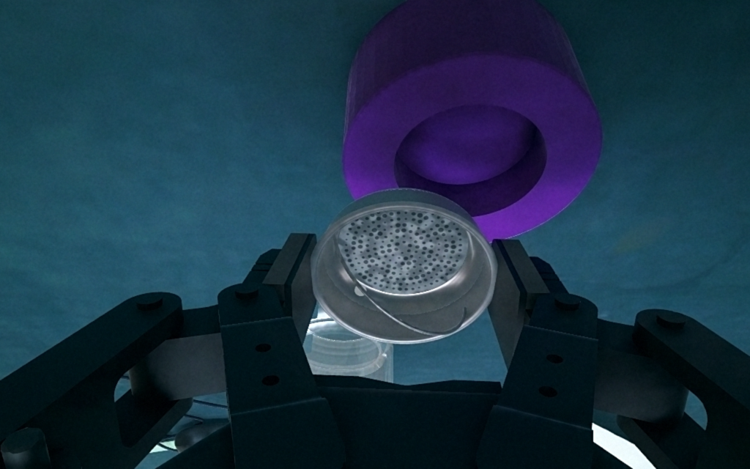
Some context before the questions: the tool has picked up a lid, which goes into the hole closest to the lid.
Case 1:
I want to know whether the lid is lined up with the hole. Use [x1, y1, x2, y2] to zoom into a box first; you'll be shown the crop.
[180, 19, 630, 469]
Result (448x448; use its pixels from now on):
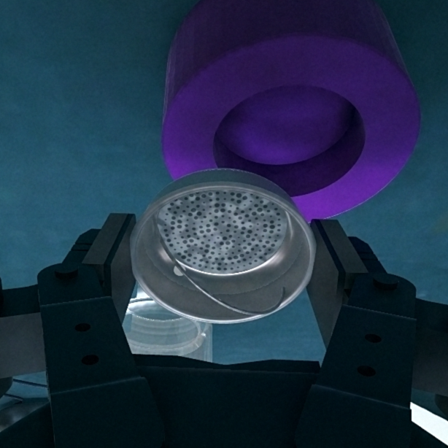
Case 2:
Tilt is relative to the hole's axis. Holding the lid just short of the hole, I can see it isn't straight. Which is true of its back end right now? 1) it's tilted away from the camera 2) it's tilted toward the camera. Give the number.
2
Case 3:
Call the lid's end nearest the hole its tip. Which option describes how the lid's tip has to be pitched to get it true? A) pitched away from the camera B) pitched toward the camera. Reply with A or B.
B
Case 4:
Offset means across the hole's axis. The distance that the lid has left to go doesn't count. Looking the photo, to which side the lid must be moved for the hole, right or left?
Right
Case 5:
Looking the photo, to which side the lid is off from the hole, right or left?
Left
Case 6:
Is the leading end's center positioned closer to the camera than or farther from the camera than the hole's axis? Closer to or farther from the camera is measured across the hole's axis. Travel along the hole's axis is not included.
closer
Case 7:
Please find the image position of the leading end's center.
(221, 226)
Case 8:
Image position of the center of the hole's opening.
(287, 147)
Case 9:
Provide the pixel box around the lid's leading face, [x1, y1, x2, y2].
[150, 166, 294, 277]
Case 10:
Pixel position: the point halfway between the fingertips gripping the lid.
(221, 253)
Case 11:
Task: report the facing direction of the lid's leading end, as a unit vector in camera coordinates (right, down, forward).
[0.04, -0.61, 0.79]
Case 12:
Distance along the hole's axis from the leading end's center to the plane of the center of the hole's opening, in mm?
43 mm
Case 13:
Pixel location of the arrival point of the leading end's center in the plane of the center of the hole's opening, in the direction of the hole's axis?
(219, 130)
